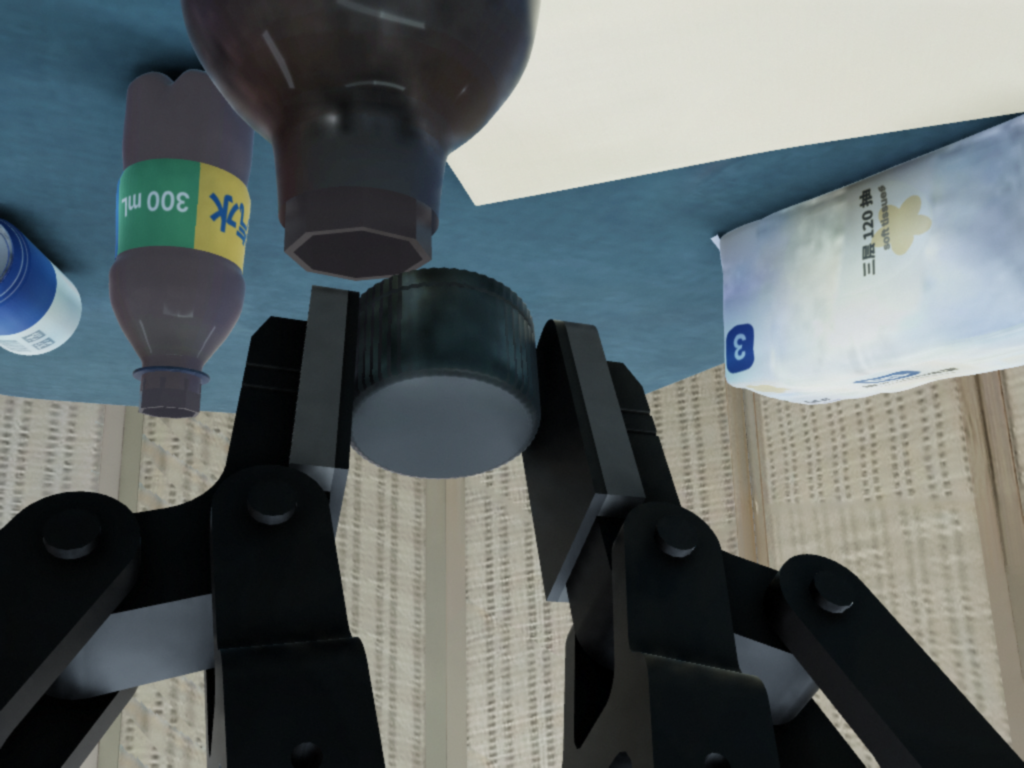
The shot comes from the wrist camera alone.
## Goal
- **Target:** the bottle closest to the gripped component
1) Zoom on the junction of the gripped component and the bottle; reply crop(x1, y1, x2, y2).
crop(180, 0, 780, 600)
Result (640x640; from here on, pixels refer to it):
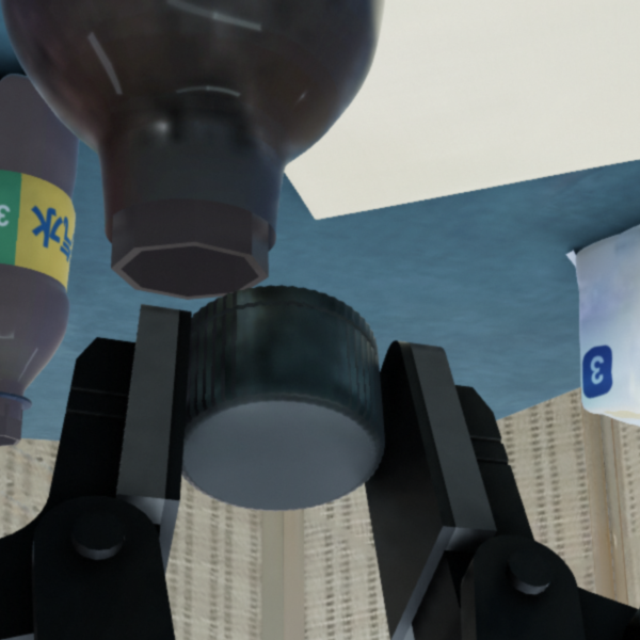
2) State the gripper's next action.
Swing the gripped component's tail end 24 degrees away from the camera, pivoting on its leading end. Shift the gripped component 1.35 cm left and 0.76 cm away from the camera. Then push it straight on.
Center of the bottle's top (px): (189, 273)
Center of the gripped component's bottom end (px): (277, 355)
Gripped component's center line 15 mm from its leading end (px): (278, 436)
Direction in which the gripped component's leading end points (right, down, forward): [-0.06, -0.79, 0.61]
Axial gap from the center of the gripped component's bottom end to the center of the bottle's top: 1.56 cm
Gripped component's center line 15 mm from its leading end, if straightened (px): (277, 453)
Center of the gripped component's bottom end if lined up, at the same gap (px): (187, 367)
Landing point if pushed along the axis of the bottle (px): (277, 257)
